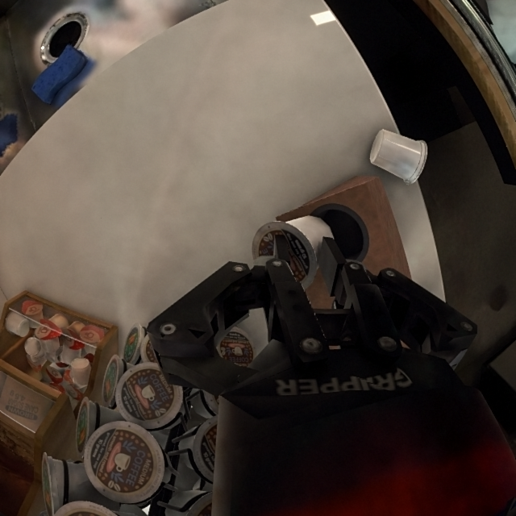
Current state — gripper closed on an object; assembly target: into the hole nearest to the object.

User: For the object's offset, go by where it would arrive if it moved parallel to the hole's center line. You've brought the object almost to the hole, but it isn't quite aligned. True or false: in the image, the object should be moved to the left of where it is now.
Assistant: False
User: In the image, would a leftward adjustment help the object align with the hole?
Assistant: No
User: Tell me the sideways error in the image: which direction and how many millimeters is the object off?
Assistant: Left, 17.8 mm
